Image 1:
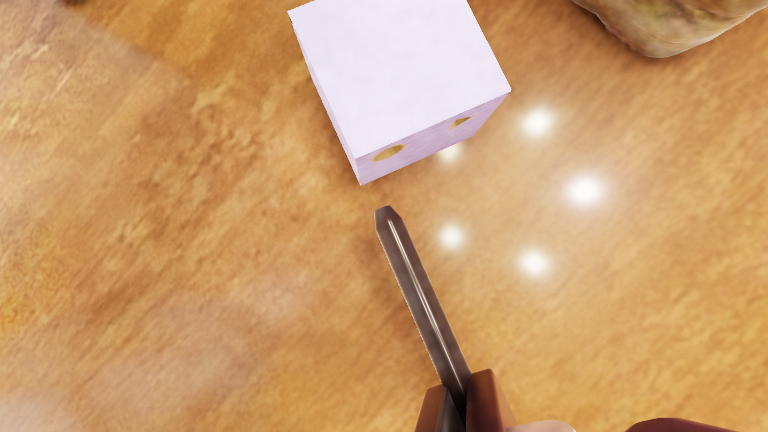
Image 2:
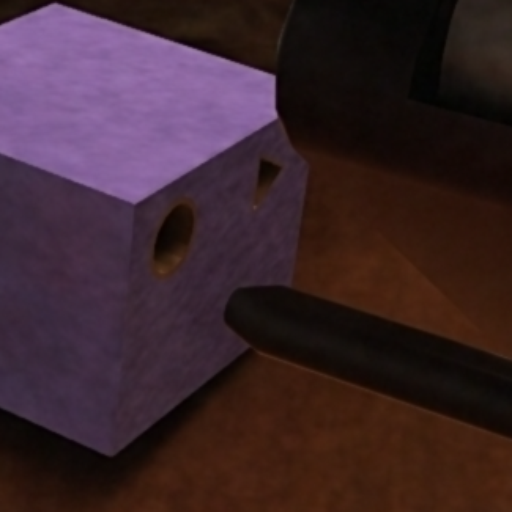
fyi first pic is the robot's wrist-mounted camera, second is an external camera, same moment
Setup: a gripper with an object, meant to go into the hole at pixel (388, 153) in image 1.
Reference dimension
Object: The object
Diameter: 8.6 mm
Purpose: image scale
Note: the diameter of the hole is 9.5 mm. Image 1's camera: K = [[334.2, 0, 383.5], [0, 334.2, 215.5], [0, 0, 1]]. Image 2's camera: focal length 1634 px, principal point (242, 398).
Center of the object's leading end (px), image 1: (382, 209)
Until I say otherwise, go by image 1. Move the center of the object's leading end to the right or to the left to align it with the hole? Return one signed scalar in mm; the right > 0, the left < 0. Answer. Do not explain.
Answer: 8.8
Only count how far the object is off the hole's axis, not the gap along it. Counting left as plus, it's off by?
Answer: 8.8 mm
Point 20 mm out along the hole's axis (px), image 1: (416, 213)
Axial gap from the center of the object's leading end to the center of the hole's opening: 14.6 mm
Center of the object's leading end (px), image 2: (235, 307)
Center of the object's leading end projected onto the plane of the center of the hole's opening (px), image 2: (136, 268)
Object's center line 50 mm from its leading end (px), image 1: (454, 373)
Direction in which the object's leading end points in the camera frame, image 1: [-0.40, -0.90, 0.16]
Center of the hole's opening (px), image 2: (173, 238)
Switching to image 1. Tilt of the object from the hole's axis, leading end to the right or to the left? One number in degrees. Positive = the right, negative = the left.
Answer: 1
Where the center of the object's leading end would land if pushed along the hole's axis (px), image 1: (362, 165)
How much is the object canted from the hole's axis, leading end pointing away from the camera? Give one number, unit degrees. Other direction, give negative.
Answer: 4
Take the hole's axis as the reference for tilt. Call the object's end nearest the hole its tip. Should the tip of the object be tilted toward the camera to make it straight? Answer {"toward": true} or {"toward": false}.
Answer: {"toward": true}
